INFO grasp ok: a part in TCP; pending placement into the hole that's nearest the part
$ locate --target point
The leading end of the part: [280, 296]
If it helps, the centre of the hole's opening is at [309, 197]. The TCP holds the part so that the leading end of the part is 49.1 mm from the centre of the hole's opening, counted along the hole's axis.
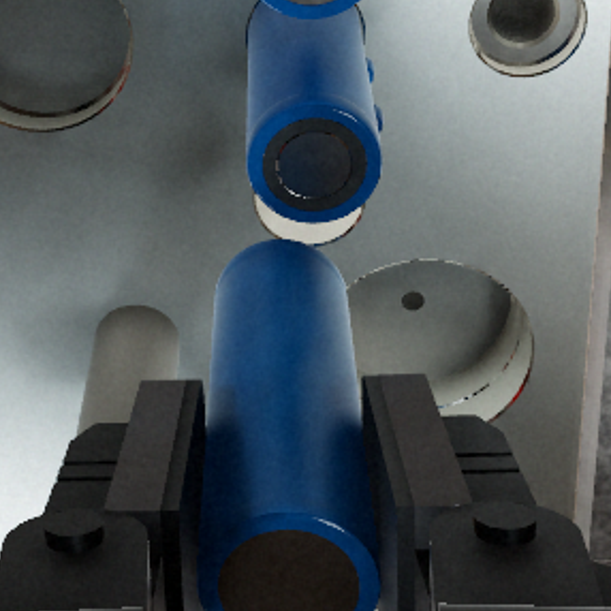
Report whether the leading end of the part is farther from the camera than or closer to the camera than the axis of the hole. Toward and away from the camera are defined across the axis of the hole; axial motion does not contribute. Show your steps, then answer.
Leading end at [280, 296], hole at [309, 197]
Gap along the axis ≈ 49.1 mm
Pushed straight in, it lands at [275, 144]
Its miss has a component of 54.9 px closer to the camera
Scale that way ≈ 5.27 px/mm
Offset = 54.9 / 5.27 = 10.4 mm
Final answer: Closer

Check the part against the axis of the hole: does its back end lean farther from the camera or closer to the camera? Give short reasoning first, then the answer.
If it were straight, the part would be seen about 31° from end-on
It's seen about 27° from end-on
Its back end leans 31 - 27 = 4° closer to the camera, so its leading end points farther from the camera
Final answer: Closer

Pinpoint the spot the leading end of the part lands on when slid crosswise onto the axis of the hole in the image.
[322, 357]
